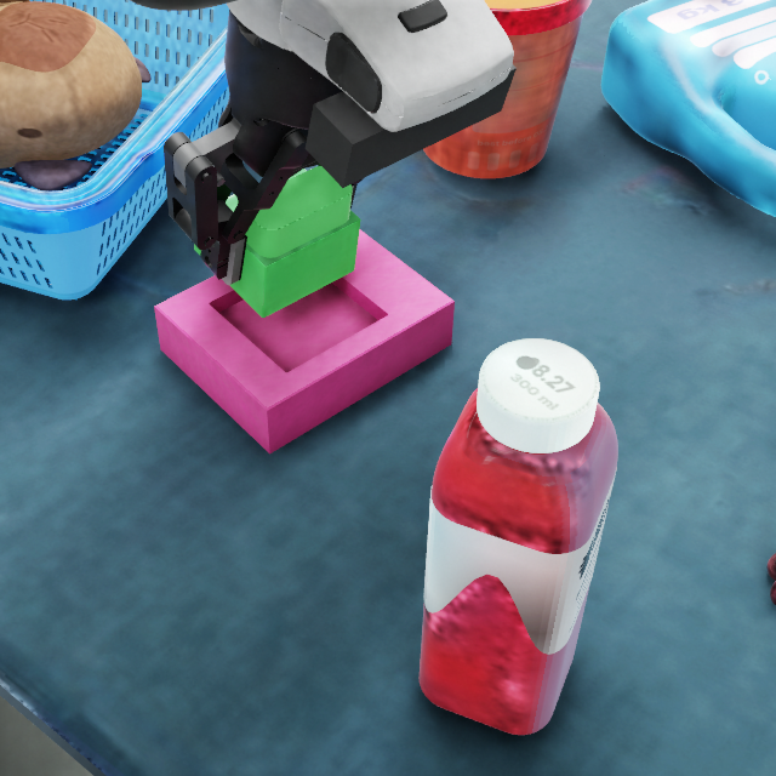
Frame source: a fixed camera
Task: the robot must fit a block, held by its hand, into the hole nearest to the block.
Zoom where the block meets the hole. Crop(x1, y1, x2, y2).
crop(80, 70, 530, 520)
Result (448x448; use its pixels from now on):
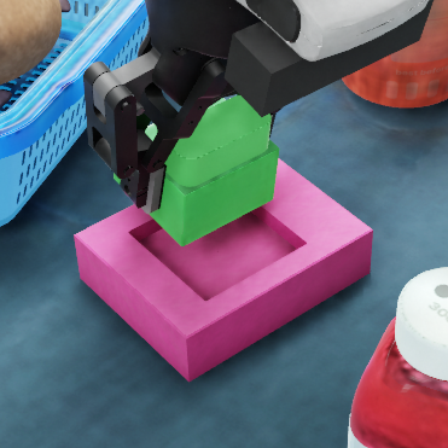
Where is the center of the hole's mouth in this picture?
(217, 237)
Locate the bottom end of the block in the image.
(193, 188)
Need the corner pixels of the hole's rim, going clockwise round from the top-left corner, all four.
(127, 232), (228, 179), (307, 243), (205, 301)
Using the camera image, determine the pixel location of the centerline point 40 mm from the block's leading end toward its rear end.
(196, 133)
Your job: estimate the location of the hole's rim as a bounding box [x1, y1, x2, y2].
[127, 179, 307, 301]
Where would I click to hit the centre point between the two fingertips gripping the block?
(195, 172)
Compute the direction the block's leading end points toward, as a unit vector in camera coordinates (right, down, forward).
[-0.11, 0.64, 0.76]
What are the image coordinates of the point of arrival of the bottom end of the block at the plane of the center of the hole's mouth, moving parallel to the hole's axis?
(194, 198)
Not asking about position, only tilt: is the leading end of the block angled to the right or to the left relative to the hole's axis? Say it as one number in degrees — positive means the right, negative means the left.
-5
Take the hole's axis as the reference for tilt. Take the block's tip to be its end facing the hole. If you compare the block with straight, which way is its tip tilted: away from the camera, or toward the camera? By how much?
Away from the camera, 5 degrees
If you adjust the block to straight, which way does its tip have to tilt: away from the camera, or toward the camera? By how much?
Toward the camera, 5 degrees
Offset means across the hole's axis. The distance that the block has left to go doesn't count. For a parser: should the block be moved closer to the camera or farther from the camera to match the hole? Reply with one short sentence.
It should be moved closer to the camera.
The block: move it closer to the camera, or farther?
Closer
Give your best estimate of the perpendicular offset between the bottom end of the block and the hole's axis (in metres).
0.0344 m
